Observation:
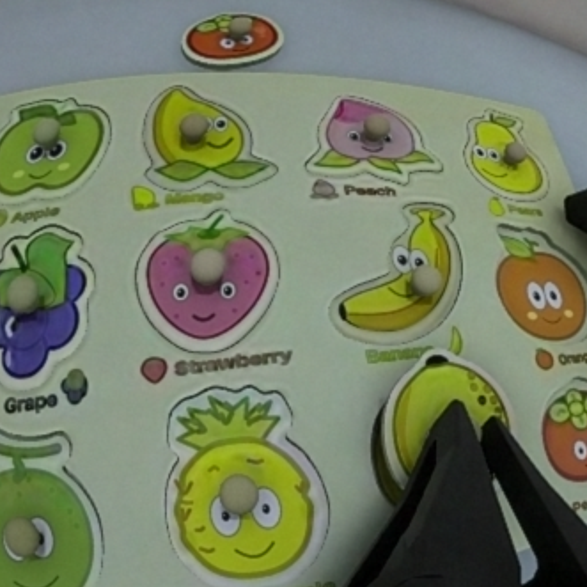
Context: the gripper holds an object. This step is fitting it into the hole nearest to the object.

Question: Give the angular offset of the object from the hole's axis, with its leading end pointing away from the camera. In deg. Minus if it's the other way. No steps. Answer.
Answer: 3

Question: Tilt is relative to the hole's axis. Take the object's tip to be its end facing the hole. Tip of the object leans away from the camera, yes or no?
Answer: Yes

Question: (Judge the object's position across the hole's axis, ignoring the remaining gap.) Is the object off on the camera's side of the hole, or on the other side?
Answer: the other side
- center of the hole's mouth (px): [438, 453]
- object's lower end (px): [450, 435]
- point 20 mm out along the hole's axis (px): [464, 445]
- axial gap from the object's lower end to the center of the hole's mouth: 8.6 mm
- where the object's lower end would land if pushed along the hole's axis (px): [440, 439]
